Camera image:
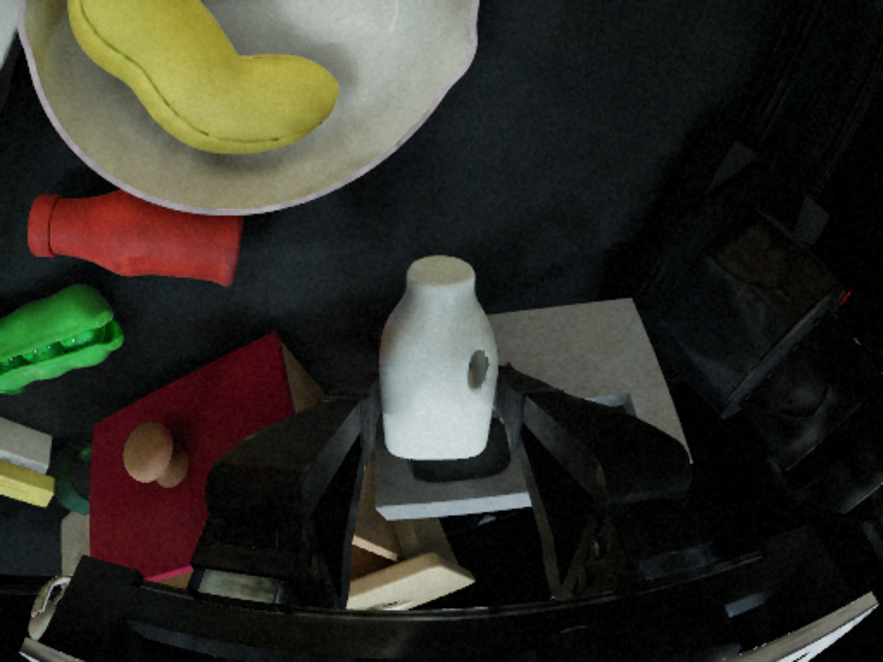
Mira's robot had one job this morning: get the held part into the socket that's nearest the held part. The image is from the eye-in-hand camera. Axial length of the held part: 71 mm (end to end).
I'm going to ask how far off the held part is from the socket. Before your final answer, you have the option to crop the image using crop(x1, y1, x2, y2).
crop(300, 220, 650, 570)
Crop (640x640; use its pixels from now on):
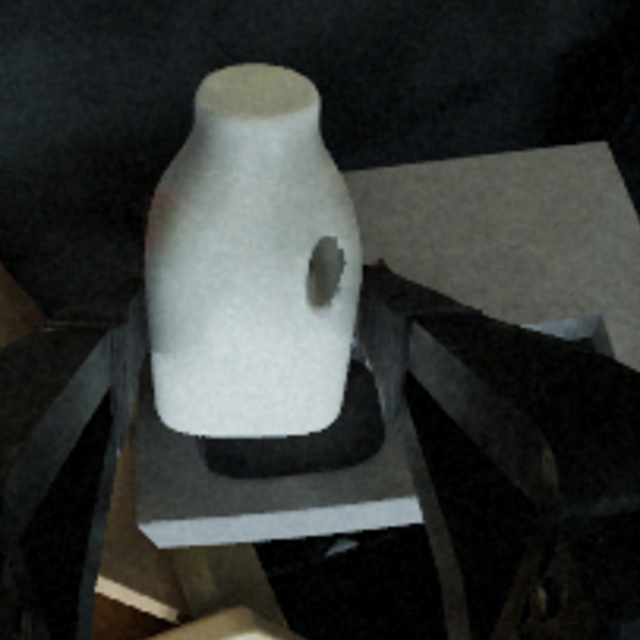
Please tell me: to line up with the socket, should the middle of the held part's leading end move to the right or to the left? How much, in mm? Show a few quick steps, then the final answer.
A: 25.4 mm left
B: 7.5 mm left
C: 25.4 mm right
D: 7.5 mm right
Leading end at (247, 384), socket at (288, 405)
Gap along the axis ≈ 12.6 mm
Pushed straight in, it lands at (254, 407)
Its miss has a component of 32.9 px to the left
Scale that way ≈ 4.38 px/mm
Offset = 32.9 / 4.38 = 7.5 mm
Answer: D
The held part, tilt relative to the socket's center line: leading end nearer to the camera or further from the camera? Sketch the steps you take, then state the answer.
Leading end at (247, 384)
50 mm back along its center line: (254, 195)
If it were straight, that would be at (206, 255)
The difference has a component of 53.8 px further from the camera
At about 4.72 px/mm, that's 53.8 / 4.72 = 11.4 mm
Its rear end leans asin(11.4 / 50) = 13° that way, so its leading end points nearer to the camera
Answer: nearer
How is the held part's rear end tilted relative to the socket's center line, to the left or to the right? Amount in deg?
right, 12°
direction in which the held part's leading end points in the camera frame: [-0.03, 0.81, 0.59]
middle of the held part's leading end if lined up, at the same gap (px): (283, 382)
